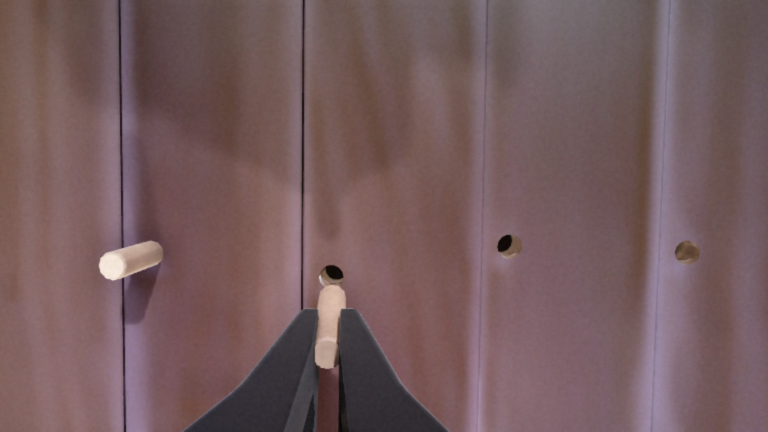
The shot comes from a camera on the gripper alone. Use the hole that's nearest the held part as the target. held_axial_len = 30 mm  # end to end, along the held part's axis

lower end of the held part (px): (332, 296)
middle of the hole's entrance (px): (331, 277)
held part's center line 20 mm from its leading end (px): (329, 331)
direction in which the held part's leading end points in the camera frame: [-0.05, -0.18, 0.98]
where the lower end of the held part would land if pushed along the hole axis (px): (337, 287)
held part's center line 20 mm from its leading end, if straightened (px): (320, 319)
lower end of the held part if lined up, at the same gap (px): (325, 285)

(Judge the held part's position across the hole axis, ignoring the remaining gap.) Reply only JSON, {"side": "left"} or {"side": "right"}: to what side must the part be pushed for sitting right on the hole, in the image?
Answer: {"side": "left"}

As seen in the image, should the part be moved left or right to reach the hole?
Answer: Left

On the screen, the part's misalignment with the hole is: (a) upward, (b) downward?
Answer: (b) downward

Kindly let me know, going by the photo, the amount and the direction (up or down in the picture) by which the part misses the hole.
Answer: Down, 2 mm

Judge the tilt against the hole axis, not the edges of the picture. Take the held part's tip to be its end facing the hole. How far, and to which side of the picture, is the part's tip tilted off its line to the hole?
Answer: 4° to the left

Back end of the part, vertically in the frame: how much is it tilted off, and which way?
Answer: 6°, down
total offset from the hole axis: 3 mm
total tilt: 8°
